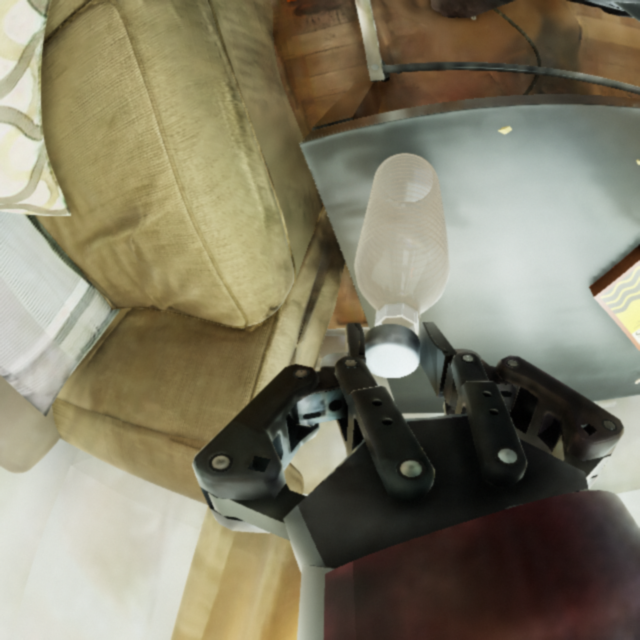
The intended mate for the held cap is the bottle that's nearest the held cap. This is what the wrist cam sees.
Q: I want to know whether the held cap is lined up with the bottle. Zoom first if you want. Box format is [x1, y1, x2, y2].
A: [340, 290, 440, 390]
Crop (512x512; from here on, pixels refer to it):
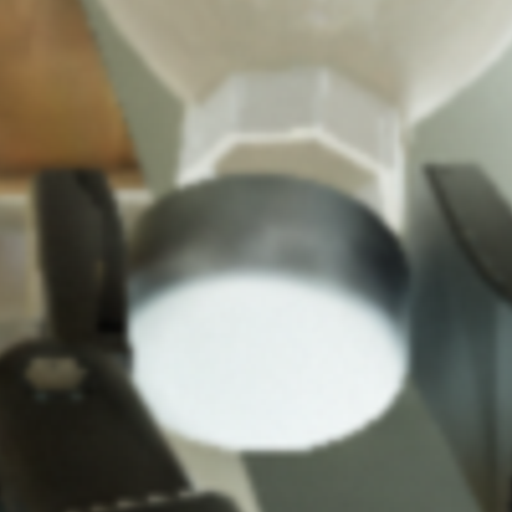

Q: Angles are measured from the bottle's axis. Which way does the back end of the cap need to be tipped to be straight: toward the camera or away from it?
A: The back end needs to be tipped away from the camera.

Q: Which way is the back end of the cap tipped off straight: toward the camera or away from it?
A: The back end is tipped toward the camera.
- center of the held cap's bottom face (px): (264, 271)
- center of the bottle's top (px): (290, 206)
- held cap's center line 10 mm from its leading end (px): (256, 347)
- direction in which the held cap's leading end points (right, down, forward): [0.21, -0.71, 0.68]
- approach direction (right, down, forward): [0.22, -0.74, 0.64]
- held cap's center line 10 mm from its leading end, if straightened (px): (255, 350)
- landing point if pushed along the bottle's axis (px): (270, 205)
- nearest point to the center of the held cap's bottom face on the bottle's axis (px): (284, 272)
